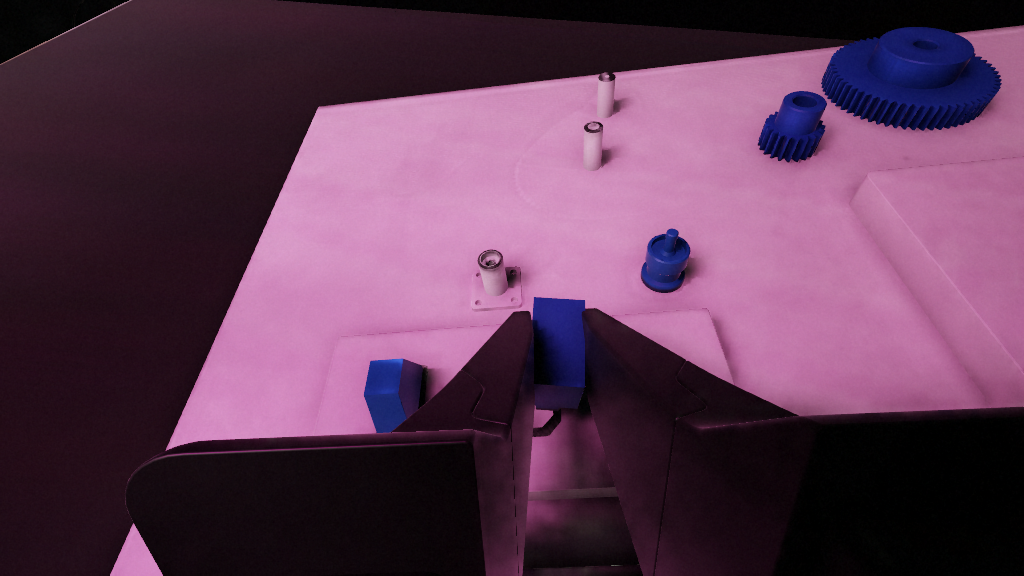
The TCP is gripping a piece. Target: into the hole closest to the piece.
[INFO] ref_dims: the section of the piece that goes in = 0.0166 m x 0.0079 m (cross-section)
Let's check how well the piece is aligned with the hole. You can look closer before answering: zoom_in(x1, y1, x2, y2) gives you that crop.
zoom_in(420, 280, 630, 490)
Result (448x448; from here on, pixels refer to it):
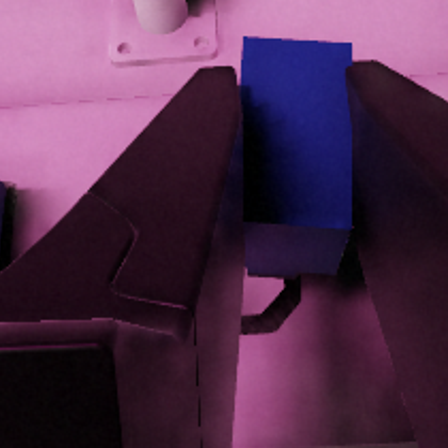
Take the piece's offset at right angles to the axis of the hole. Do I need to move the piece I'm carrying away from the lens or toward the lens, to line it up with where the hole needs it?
I need to move it toward the lens.
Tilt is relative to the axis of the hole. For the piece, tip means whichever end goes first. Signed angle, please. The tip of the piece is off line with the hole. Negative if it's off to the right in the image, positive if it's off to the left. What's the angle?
4.2°
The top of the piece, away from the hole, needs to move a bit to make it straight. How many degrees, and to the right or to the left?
4.2° to the left
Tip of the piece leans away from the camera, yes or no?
Yes
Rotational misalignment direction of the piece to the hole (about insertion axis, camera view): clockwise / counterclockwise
clockwise
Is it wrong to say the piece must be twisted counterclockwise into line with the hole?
No
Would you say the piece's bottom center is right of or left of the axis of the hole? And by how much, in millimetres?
Right, 5.3 mm
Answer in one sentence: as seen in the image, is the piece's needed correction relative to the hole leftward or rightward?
Its needed correction is leftward.
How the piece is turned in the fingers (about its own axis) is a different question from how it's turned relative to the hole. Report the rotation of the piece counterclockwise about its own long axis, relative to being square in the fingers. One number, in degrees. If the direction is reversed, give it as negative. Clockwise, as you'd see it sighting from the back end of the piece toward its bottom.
-6.9
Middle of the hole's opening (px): (243, 246)
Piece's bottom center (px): (281, 213)
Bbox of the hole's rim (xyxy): [205, 183, 283, 316]
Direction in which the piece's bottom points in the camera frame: [0.02, 0.51, 0.86]
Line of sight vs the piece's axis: 19.7°
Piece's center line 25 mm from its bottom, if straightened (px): (272, 109)
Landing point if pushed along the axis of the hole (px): (282, 226)
